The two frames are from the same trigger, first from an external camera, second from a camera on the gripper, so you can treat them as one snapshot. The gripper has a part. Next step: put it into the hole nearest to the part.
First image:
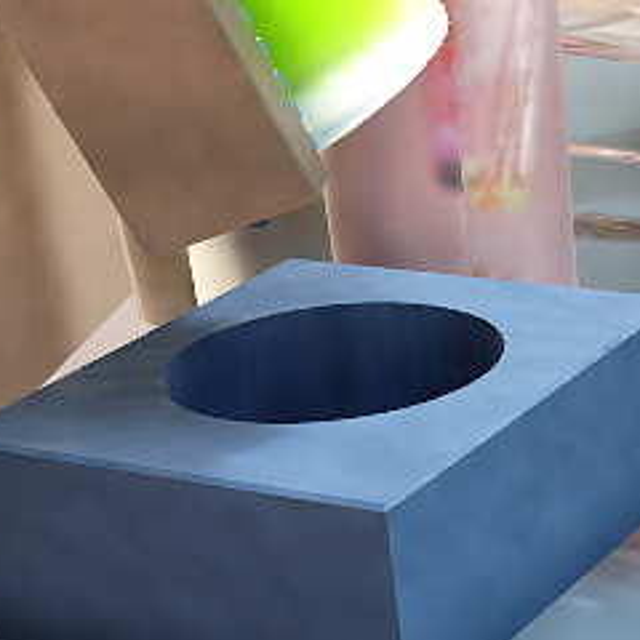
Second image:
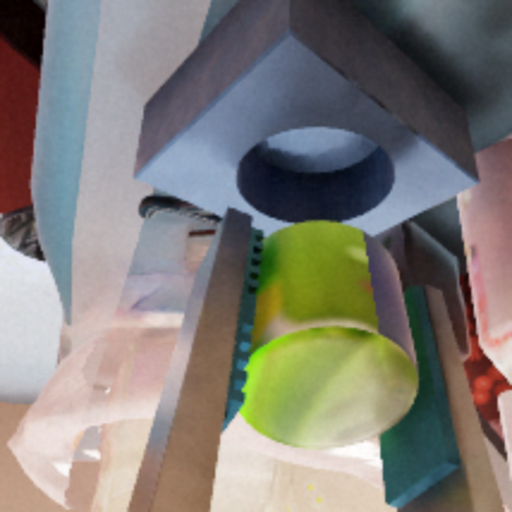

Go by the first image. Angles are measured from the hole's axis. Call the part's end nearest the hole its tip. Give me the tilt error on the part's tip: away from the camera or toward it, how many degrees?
Away from the camera, 2°
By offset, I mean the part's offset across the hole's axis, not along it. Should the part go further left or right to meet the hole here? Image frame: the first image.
left
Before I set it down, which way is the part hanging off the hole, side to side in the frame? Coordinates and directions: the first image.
Right
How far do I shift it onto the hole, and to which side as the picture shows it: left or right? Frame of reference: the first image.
1 mm to the left
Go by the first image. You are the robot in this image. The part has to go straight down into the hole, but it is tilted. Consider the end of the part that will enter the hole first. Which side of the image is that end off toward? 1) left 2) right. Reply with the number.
2
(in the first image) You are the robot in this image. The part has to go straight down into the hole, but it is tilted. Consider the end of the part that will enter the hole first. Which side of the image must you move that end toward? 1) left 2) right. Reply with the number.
1
